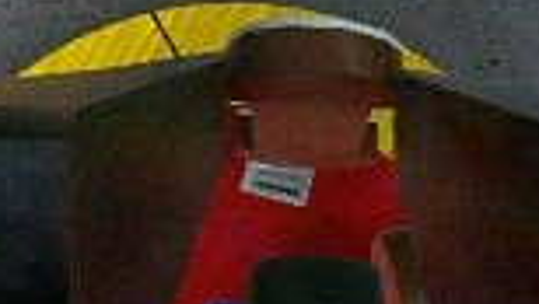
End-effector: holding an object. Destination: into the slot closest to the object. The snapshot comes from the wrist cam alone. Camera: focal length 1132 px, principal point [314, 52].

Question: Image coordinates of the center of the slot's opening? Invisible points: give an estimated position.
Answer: [277, 180]
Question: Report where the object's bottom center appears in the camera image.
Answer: [304, 164]
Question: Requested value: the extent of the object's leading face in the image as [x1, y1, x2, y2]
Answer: [285, 159, 323, 170]
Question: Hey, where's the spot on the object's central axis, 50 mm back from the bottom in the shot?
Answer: [310, 105]
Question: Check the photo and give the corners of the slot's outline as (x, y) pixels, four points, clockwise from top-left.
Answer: [253, 160], [307, 174], [300, 200], [246, 186]
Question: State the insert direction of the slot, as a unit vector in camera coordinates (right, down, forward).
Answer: [-0.04, 0.29, 0.96]
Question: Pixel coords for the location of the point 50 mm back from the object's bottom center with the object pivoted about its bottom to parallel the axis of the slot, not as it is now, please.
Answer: [313, 107]
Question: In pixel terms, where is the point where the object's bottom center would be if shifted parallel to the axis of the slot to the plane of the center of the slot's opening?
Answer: [303, 168]
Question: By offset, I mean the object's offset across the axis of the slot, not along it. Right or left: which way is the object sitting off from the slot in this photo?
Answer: right
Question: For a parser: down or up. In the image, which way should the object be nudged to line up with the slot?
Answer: down
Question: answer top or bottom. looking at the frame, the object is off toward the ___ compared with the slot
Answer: top
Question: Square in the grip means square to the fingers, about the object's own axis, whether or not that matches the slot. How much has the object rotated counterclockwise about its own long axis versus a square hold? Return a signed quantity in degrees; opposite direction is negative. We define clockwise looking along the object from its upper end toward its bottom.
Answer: 0
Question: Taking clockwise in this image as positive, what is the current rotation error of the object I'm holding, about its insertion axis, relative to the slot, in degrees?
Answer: -12°
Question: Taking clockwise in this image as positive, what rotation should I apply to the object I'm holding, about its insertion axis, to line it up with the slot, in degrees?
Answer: +12°
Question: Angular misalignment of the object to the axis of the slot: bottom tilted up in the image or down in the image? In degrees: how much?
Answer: 0°
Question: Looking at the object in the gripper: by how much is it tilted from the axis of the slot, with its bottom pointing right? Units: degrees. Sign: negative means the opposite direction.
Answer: +1
